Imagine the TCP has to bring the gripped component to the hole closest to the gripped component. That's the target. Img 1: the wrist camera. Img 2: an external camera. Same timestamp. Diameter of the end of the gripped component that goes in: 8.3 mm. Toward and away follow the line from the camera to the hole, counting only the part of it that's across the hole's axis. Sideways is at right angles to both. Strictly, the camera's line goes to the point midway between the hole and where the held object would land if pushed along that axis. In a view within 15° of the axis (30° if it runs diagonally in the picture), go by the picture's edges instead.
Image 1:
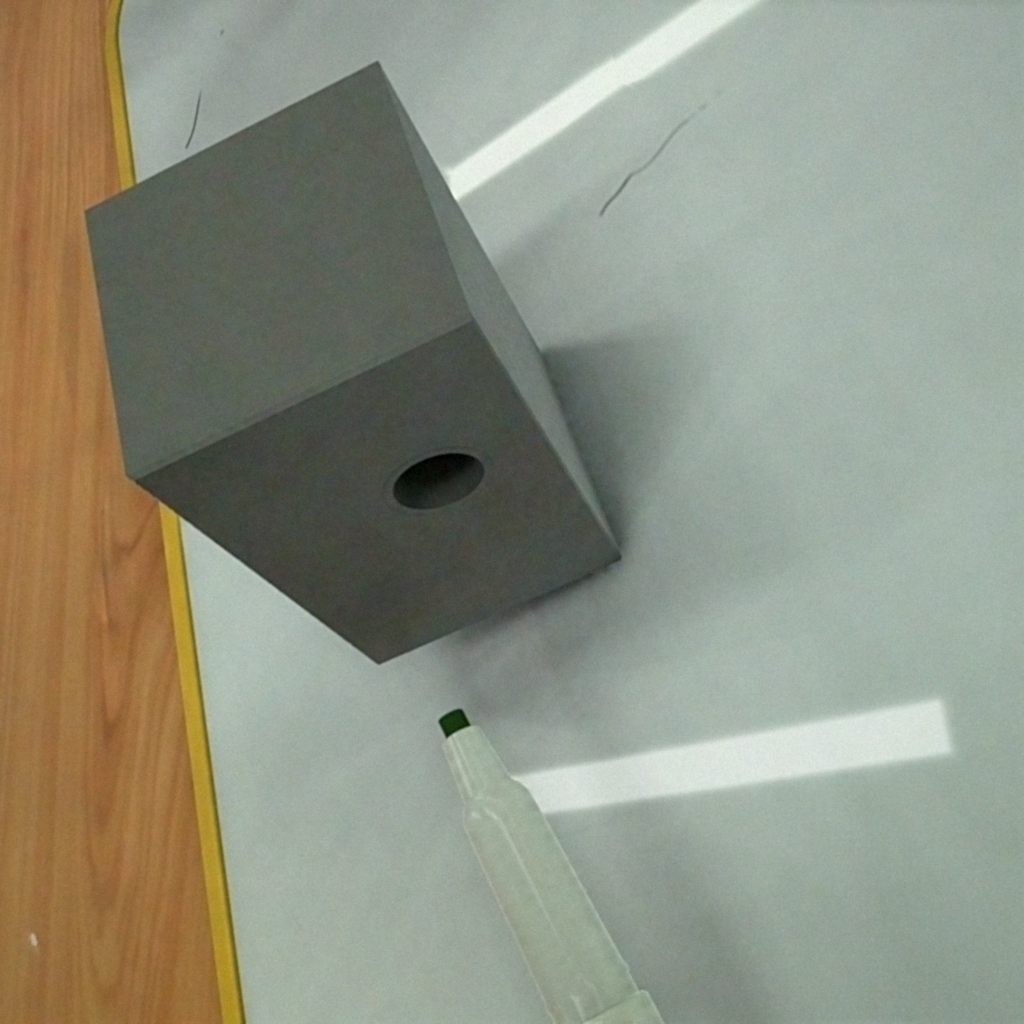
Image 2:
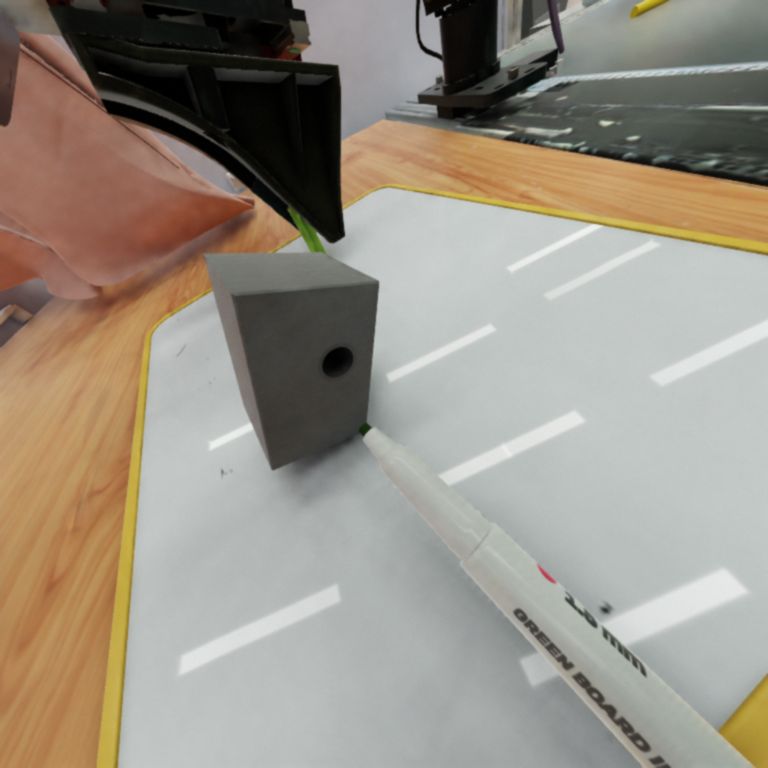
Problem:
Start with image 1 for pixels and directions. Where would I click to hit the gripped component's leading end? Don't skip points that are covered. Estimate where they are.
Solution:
[450, 715]
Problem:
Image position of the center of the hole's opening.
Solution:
[438, 482]
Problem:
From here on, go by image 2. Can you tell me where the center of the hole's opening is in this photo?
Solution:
[338, 362]
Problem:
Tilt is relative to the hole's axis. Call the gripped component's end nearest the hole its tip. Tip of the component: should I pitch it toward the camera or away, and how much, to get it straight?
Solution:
Away, 11°
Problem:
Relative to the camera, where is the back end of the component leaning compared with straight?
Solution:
Away from the camera
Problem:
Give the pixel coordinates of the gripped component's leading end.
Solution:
[363, 427]
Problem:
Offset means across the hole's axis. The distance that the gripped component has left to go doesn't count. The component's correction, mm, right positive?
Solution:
7.0 mm
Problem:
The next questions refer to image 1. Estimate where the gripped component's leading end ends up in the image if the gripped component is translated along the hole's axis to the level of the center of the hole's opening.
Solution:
[392, 514]
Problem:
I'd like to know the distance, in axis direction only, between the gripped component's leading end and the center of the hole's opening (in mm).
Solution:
25.9 mm
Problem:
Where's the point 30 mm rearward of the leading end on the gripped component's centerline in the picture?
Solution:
[587, 988]
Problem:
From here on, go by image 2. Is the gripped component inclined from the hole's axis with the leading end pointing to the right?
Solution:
no
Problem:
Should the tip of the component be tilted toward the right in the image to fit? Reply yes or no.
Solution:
yes
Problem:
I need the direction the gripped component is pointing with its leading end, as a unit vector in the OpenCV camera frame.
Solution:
[-0.68, -0.57, 0.46]
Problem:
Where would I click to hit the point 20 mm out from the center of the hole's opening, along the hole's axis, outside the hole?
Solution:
[374, 398]
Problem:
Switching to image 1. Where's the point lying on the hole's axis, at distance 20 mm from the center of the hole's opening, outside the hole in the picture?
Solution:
[487, 634]
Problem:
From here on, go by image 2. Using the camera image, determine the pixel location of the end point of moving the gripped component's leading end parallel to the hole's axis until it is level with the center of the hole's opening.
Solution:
[317, 374]
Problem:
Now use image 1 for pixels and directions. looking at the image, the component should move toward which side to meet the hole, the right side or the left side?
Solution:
the right side
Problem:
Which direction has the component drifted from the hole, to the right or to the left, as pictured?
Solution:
It has drifted to the left.
